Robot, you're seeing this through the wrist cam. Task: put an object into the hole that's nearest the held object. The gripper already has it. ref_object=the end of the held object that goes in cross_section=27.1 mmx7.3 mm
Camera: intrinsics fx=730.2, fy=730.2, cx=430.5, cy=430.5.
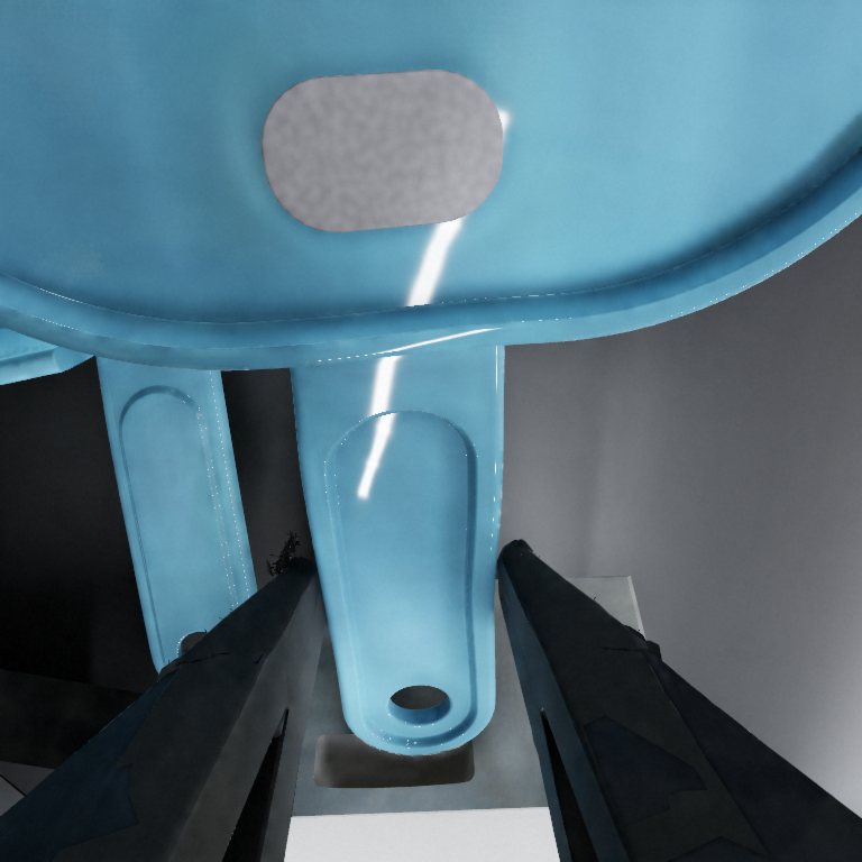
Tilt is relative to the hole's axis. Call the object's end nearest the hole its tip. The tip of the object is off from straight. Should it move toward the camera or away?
away
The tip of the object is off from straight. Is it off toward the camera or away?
toward
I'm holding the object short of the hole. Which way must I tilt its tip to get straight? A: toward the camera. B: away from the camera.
B
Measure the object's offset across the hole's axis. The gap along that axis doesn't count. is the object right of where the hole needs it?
yes
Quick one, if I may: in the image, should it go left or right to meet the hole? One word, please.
left
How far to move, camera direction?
2.6 mm toward the camera.
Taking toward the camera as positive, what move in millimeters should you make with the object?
2.6 mm
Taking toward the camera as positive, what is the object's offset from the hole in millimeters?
-2.6 mm
